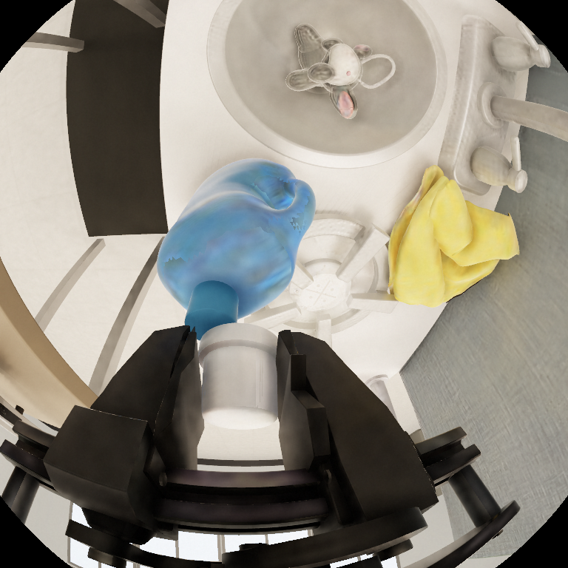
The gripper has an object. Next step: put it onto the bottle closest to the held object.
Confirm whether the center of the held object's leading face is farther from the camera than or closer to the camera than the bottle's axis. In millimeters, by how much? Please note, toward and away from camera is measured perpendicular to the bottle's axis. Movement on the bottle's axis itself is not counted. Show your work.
Leading end at [240, 348], bottle at [210, 328]
Gap along the axis ≈ 0.5 mm
Pushed straight on, it lands at [240, 346]
Its miss has a component of 15.1 px farther from the camera
Scale that way ≈ 2.04 px/mm
Offset = 15.1 / 2.04 = 7.4 mm
Answer: farther, 7.4 mm

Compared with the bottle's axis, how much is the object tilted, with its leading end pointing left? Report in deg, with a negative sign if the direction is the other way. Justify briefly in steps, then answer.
Leading end at [240, 348]
20 mm back along its center line: [239, 408]
If it were straight, that would be at [239, 407]
The difference has a component of 0.0 px right
At about 3.78 px/mm, that's 0.0 / 3.78 = 0.0 mm
Its back end leans asin(0.0 / 20) = 0° that way
Answer: 0

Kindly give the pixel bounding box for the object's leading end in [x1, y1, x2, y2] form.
[199, 321, 281, 368]

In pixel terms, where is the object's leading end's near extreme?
[245, 321]

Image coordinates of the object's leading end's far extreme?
[237, 367]

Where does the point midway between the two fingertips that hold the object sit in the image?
[240, 358]

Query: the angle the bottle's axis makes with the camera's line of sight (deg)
50°

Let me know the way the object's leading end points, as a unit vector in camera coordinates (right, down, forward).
[-0.08, -0.65, 0.75]
